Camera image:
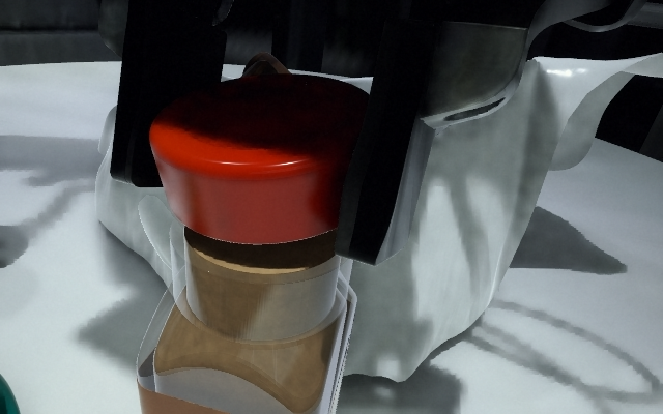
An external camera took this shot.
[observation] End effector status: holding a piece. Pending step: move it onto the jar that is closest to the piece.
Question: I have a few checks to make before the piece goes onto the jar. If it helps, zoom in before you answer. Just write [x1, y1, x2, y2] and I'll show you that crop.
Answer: [80, 0, 420, 340]
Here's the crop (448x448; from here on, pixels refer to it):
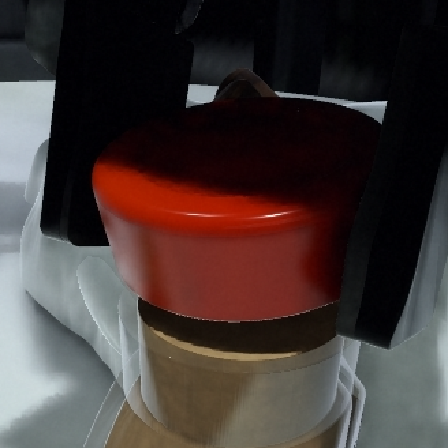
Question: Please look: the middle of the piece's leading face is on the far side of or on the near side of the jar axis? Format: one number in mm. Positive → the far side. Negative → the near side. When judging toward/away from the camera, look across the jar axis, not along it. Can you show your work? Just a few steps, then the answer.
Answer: Lower end at (258, 232), jar at (246, 297)
Gap along the axis ≈ 8.8 mm
Pushed straight on, it lands at (255, 279)
Its miss has a component of 18.0 px to the far side
Scale that way ≈ 3.07 px/mm
Offset = 18.0 / 3.07 = 5.9 mm
So: 5.9
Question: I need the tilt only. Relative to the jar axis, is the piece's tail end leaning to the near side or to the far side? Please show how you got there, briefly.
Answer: Lower end at (258, 232)
10 mm back along its center line: (251, 176)
If it were straight, that would be at (262, 173)
The difference has a component of 2.9 px to the near side
At about 2.12 px/mm, that's 2.9 / 2.12 = 1.4 mm
Its tail end leans asin(1.4 / 10) = 8° that way, so its lower end points to the far side
So: Near side
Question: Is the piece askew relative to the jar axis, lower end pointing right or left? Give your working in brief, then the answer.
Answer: Lower end at (258, 232)
10 mm back along its center line: (251, 176)
If it were straight, that would be at (262, 173)
The difference has a component of 11.1 px left
At about 6.66 px/mm, that's 11.1 / 6.66 = 1.7 mm
Its tail end leans asin(1.7 / 10) = 10° that way, so its lower end points right
So: Right
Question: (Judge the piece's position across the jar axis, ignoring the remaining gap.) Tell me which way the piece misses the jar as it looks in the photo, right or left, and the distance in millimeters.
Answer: Right, 1.4 millimeters
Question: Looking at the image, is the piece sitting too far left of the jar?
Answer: No
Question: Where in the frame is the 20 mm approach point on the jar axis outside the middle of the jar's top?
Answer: (253, 177)
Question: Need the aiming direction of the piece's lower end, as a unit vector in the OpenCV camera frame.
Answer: [0.03, 0.80, 0.60]
